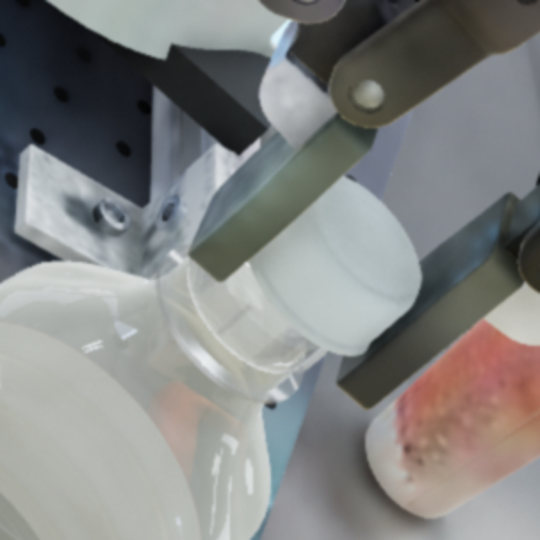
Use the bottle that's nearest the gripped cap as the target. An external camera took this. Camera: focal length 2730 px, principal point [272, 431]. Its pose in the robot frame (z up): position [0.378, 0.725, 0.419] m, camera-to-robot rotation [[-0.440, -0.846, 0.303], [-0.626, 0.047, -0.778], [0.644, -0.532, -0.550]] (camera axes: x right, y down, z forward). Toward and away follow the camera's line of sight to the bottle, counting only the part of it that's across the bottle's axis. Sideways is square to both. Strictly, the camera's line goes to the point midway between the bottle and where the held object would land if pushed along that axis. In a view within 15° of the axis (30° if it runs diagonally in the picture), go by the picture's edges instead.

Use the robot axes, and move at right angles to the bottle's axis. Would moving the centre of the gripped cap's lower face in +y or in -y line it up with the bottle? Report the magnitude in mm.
+y, 0.2 mm
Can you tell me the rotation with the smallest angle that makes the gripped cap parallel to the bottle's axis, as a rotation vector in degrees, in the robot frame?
[0, 1, 0]
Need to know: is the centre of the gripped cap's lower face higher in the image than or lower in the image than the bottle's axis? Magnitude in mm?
lower, 3.4 mm
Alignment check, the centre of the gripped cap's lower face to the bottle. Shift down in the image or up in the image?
up
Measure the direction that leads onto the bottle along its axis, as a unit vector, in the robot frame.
[0.00, 0.00, -1.00]
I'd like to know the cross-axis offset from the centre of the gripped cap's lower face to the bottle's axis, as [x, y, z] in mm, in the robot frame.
[3.6, 0.2, 0.0]
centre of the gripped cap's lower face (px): [312, 280]
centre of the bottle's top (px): [277, 283]
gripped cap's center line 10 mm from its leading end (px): [354, 245]
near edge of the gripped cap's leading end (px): [276, 312]
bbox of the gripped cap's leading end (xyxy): [243, 205, 379, 356]
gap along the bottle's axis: 6.1 mm
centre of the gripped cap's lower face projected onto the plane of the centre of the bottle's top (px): [287, 301]
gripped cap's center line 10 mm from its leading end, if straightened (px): [353, 244]
